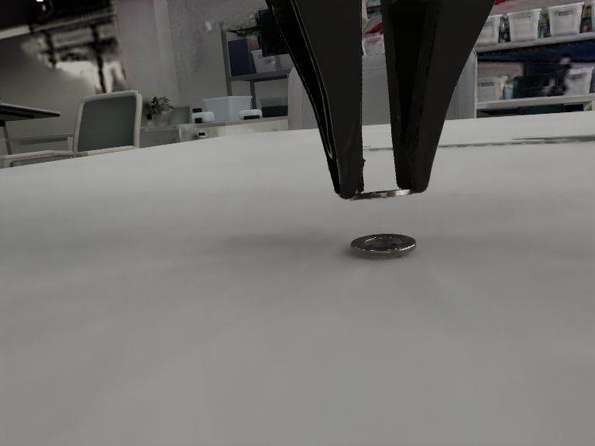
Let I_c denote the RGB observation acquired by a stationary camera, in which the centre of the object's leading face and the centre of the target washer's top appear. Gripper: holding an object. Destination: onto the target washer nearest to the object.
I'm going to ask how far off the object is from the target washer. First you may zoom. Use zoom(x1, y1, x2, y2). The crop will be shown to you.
zoom(320, 170, 450, 300)
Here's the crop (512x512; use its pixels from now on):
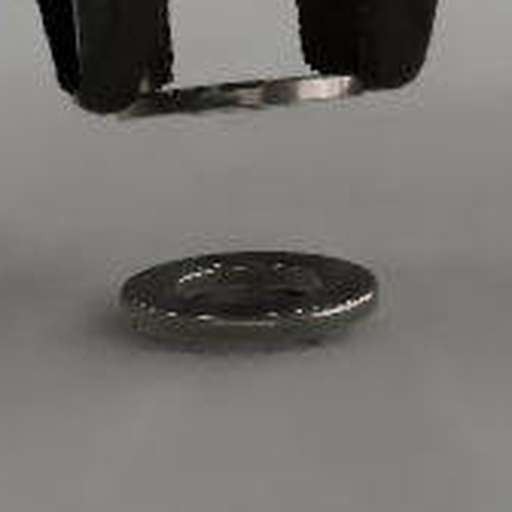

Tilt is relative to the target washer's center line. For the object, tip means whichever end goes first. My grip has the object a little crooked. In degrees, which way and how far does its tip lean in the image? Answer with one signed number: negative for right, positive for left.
-3°

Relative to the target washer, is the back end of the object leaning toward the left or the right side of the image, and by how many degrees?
Toward the left side, 3 degrees

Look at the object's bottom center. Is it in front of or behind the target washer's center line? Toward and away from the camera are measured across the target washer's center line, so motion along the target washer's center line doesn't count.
behind

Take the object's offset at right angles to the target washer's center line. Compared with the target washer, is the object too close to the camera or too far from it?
Too far

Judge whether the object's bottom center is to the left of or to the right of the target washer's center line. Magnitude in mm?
left, 0.1 mm

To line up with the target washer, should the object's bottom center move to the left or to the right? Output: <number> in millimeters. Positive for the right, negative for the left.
0.1

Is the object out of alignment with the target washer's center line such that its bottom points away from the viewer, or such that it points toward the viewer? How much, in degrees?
toward, 11°

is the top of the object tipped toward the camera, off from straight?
no
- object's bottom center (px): (238, 110)
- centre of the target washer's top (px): (247, 280)
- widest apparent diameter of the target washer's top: 262 px
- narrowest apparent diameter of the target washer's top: 68 px
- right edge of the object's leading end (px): (364, 97)
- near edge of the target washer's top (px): (248, 316)
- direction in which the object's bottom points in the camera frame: [0.10, 0.99, 0.01]

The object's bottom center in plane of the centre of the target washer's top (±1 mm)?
no
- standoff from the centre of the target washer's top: 11.5 mm
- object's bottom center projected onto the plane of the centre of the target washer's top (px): (244, 252)
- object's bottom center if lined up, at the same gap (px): (240, 131)
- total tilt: 12°
